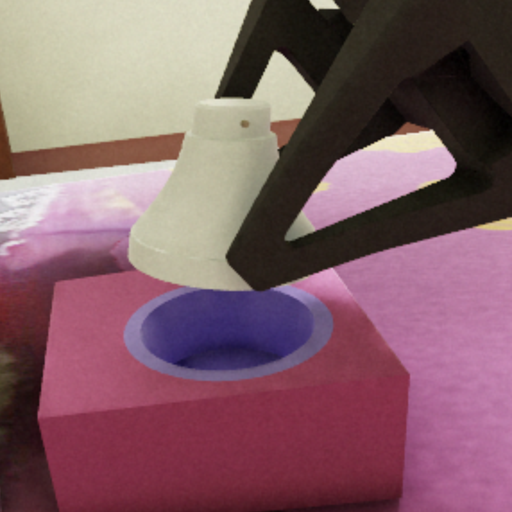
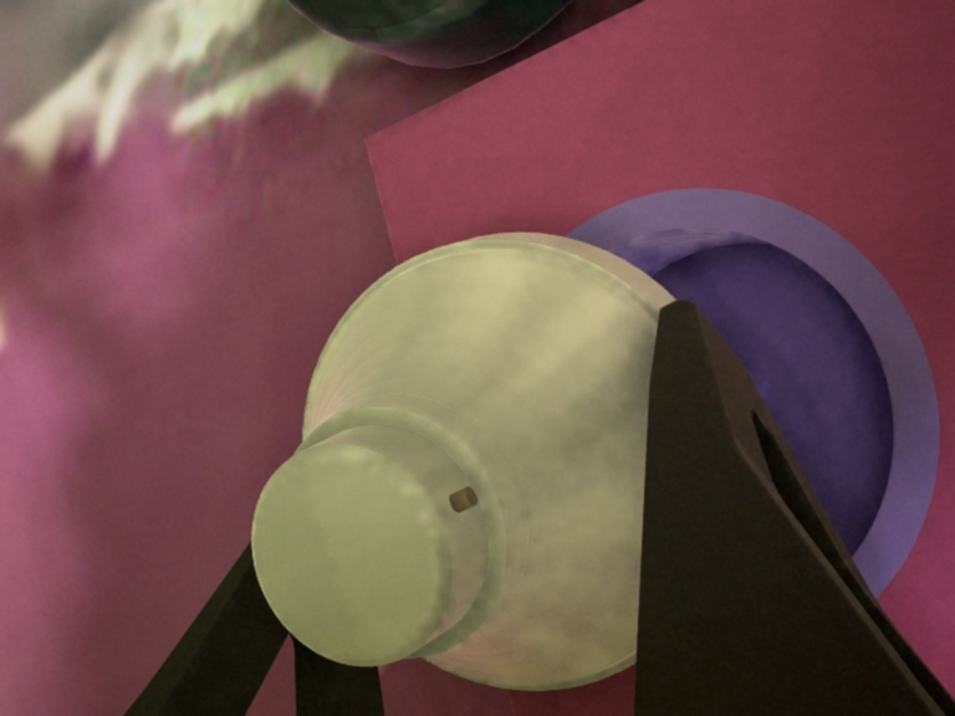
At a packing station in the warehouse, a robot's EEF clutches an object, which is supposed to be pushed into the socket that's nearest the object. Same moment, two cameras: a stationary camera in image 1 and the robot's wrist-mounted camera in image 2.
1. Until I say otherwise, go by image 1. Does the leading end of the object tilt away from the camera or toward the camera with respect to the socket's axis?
toward

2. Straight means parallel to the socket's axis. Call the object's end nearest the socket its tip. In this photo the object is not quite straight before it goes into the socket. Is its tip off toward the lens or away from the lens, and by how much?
Toward the lens, 5°

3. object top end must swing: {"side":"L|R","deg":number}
{"side":"L","deg":8}

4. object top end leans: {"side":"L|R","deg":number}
{"side":"R","deg":8}

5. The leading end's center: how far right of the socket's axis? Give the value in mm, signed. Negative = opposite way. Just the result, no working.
0

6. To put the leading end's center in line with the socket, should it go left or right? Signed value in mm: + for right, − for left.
0

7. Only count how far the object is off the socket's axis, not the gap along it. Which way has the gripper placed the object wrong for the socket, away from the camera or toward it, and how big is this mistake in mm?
Toward the camera, 12 mm.

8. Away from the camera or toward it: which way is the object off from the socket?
toward
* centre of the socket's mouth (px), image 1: [224, 324]
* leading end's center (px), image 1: [220, 257]
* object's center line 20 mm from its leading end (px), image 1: [225, 195]
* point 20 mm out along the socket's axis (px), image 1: [220, 273]
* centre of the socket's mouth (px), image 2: [685, 427]
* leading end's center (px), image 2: [522, 456]
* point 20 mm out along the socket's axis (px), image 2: [633, 435]
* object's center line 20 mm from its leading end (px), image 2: [460, 491]
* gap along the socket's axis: 31 mm
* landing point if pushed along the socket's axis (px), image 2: [616, 440]
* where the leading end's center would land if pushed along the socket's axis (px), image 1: [227, 340]
